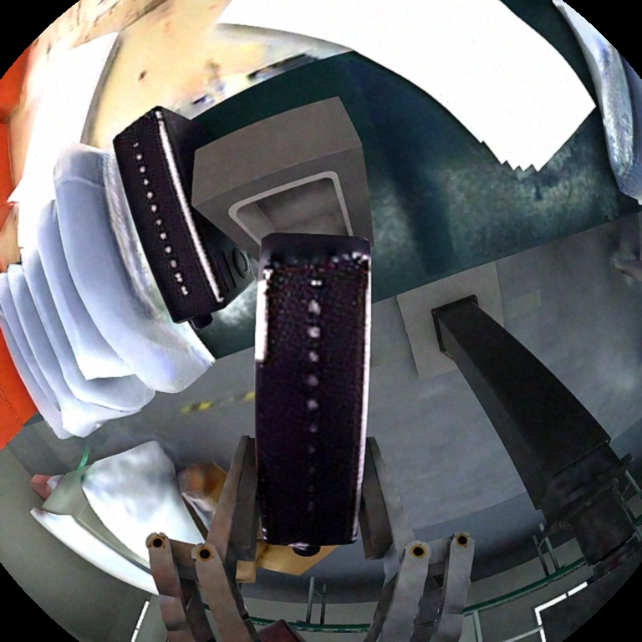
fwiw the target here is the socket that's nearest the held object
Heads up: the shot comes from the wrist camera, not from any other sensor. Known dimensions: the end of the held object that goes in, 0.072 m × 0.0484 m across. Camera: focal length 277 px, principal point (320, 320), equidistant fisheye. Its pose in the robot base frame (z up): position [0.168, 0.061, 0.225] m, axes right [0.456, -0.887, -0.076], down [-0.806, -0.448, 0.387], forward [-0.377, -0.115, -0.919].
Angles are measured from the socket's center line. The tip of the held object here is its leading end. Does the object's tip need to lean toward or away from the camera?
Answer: It needs to lean away from the camera.
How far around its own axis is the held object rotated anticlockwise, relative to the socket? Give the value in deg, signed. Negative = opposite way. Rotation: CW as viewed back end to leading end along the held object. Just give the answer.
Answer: -16
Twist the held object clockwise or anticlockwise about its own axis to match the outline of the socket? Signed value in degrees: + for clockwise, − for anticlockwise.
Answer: -16
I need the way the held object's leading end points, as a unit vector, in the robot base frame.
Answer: [0.79, 0.42, -0.44]
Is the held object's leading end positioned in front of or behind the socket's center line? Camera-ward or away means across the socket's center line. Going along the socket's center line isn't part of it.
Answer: Behind
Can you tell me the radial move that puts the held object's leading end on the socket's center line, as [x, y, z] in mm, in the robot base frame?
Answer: [-0.4, 3.0, 2.7]
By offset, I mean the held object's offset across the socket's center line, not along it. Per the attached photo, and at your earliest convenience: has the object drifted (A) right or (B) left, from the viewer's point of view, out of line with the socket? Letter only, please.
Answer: A
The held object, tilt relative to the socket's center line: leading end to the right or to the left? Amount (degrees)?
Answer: Right, 13 degrees
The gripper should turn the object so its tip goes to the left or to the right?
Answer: So the tip goes to the left.
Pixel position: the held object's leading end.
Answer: (312, 256)
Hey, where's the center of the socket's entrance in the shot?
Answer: (301, 229)
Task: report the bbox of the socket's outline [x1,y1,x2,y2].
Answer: [230, 175, 351, 264]
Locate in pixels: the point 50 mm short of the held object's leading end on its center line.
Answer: (309, 348)
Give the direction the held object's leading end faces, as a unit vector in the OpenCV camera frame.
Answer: [0.03, -1.00, 0.06]
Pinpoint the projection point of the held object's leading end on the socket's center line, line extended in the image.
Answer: (306, 255)
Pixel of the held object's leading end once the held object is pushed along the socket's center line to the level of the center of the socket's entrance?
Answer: (307, 230)
